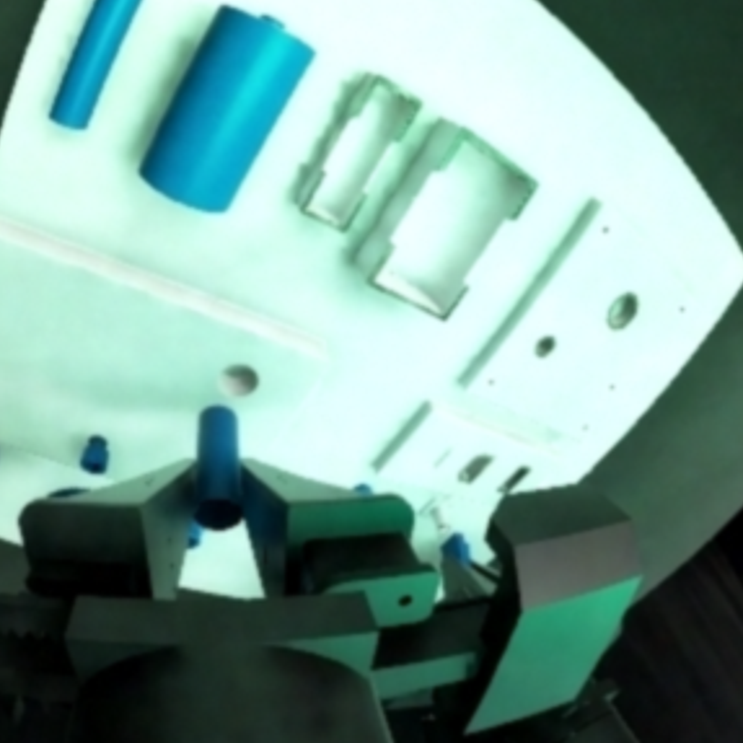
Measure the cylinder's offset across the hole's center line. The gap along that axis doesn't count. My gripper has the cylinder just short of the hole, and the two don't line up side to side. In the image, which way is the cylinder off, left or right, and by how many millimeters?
Left, 8.4 mm
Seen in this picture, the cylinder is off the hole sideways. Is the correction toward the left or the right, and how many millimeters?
Toward the right, 8.4 mm
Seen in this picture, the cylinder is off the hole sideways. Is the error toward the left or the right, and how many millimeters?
Toward the left, 8.4 mm
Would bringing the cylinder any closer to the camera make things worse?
No
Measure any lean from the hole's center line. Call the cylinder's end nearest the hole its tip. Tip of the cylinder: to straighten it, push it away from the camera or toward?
Toward
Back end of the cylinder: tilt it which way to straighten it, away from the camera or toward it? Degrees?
Away from the camera, 4°
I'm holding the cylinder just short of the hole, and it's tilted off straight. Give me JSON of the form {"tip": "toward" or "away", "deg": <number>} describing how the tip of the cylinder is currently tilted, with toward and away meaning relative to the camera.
{"tip": "away", "deg": 4}
